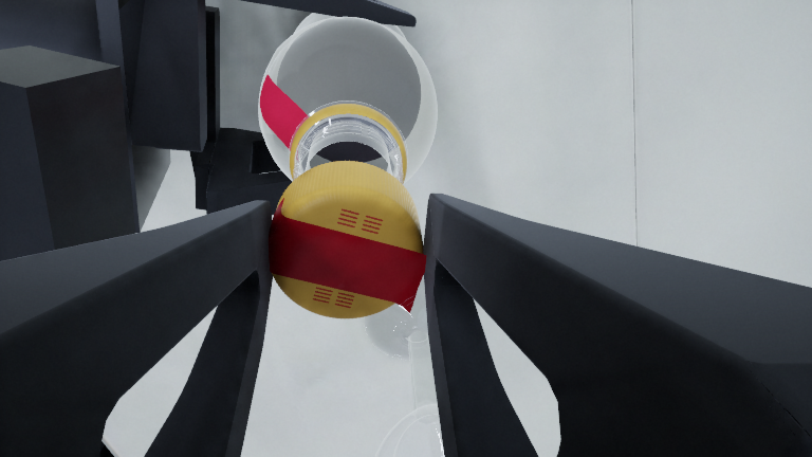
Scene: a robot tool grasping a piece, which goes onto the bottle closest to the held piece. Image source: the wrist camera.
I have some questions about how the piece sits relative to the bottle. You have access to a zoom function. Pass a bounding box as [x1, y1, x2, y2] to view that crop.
[230, 130, 450, 350]
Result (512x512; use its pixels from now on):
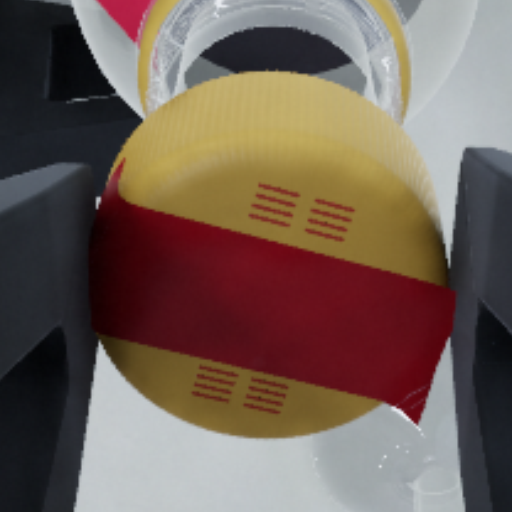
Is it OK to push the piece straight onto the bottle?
Yes. It's lined up and straight, so push it straight on.
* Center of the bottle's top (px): [275, 126]
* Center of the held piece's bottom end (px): [272, 227]
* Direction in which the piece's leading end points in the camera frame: [-0.08, -0.48, 0.87]
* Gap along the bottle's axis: 21.0 mm
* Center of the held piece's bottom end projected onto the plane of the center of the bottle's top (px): [276, 130]
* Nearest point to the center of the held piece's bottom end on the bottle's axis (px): [272, 223]
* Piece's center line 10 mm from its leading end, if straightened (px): [270, 286]
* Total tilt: 0 degrees
